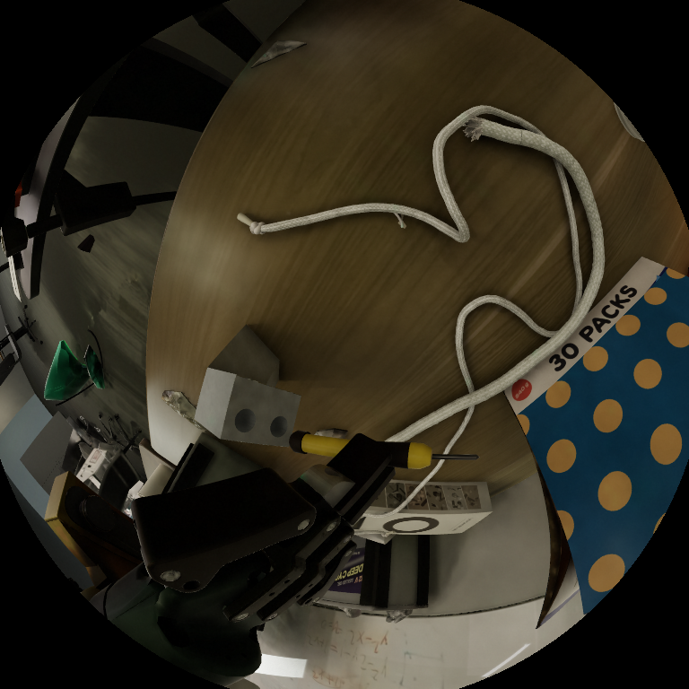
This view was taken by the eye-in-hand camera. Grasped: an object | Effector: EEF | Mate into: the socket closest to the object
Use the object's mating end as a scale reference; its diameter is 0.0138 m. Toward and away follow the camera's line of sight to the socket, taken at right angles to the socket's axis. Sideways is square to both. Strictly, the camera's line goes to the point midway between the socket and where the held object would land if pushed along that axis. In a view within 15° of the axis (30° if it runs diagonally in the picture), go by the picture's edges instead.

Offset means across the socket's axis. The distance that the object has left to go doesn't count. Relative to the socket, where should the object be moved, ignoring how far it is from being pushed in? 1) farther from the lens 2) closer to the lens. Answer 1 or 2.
1

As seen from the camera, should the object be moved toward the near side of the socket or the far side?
far

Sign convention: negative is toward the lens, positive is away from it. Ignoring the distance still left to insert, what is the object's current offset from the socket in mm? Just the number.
-5.1

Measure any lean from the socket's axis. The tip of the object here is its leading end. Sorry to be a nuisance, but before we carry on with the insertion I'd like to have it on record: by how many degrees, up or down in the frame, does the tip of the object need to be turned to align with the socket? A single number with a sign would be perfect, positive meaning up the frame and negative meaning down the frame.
+10°

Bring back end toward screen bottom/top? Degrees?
Toward screen bottom, 10°

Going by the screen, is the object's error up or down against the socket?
The error is down on the screen.

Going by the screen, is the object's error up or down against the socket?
The error is down on the screen.

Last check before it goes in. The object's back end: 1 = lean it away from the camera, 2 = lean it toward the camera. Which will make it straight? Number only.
2

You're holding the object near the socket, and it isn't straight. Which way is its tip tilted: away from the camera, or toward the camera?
toward

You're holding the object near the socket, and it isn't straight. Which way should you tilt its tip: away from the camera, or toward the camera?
away
